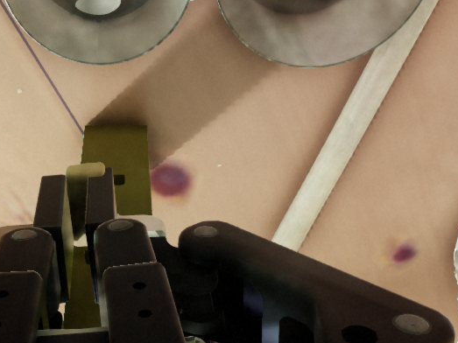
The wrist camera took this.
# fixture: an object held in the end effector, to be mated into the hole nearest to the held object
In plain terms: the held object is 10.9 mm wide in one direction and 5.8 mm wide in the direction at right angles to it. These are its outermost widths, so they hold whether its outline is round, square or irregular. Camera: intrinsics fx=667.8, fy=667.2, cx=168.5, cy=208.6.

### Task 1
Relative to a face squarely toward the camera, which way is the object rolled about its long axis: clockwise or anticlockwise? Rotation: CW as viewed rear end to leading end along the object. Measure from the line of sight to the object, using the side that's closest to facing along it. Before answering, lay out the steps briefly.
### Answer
Across its leading end, its midline runs from (72, 243) to (106, 244)
Square to the camera, that would run from (72, 245) to (106, 242)
So it's rolled about 10° clockwise
Final answer: clockwise
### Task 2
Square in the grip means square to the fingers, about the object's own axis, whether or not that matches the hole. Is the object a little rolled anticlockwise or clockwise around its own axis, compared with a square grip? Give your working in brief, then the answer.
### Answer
Across its leading end, its midline runs from (72, 243) to (106, 244)
Square in the fingers, that would run from (72, 245) to (107, 243)
So it's rolled about 8° clockwise
Final answer: clockwise
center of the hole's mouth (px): (104, 257)
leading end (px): (89, 244)
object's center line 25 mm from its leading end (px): (84, 172)
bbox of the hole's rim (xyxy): [84, 250, 124, 264]
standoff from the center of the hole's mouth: 5.3 mm
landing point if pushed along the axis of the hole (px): (90, 258)
